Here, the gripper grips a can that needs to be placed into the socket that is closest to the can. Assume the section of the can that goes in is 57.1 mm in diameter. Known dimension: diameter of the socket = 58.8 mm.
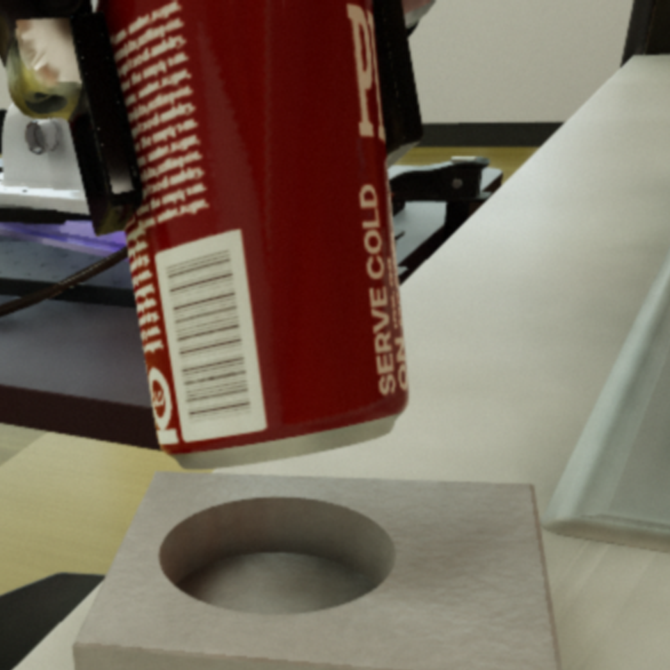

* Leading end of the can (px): (284, 450)
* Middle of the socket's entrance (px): (274, 550)
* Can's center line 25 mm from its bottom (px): (270, 340)
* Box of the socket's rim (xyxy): [158, 497, 395, 614]
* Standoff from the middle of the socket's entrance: 29.0 mm
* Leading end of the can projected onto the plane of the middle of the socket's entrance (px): (280, 558)

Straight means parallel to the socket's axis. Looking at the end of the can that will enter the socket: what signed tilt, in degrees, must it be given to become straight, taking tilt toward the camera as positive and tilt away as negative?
-20°

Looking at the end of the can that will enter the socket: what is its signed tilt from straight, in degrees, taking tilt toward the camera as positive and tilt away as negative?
20°

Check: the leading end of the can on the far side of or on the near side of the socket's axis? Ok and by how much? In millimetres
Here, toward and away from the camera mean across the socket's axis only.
3.8 mm to the near side

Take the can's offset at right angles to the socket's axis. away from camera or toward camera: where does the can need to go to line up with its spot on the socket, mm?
away from camera, 3.8 mm

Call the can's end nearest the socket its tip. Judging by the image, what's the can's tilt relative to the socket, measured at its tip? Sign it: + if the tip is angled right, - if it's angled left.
9°
